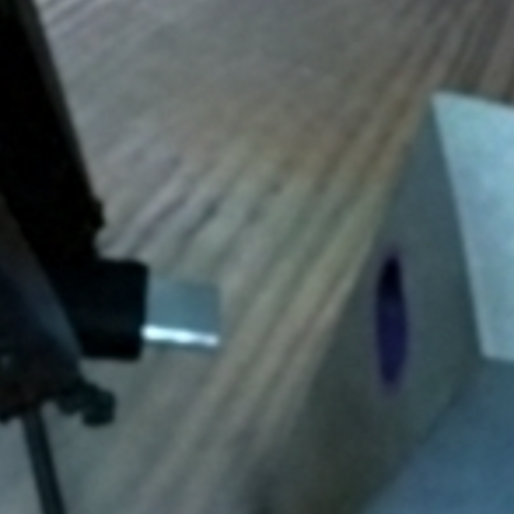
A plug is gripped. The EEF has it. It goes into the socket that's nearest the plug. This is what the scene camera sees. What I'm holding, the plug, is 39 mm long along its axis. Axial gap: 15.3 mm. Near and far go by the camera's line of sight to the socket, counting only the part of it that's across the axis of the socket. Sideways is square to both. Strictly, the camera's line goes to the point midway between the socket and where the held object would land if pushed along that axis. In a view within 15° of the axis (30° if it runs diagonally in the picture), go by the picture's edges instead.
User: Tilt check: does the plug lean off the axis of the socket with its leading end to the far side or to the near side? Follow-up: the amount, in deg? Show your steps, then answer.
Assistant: If it were straight, the plug would be seen about 86° from end-on
It's seen about 82° from end-on
Its back end leans 86 - 82 = 4° to the near side, so its leading end points to the far side
Final answer: far side, 4°
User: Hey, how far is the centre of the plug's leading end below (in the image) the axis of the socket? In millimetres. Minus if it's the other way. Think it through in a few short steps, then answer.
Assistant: Leading end at (219, 319), socket at (390, 318)
Gap along the axis ≈ 15.3 mm
Pushed straight in, it lands at (363, 333)
Its miss has a component of 18.5 px toward the bottom of the picture
Scale that way ≈ 9.83 px/mm
Offset = 18.5 / 9.83 = 1.9 mm
Final answer: 1.9
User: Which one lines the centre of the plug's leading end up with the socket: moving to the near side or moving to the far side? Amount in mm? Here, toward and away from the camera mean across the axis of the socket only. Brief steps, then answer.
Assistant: Leading end at (219, 319), socket at (390, 318)
Gap along the axis ≈ 15.3 mm
Pushed straight in, it lands at (363, 333)
Its miss has a component of 25.1 px to the far side
Scale that way ≈ 2.68 px/mm
Offset = 25.1 / 2.68 = 9.4 mm
Final answer: near side, 9.4 mm
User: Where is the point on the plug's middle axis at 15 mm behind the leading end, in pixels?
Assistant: (73, 305)
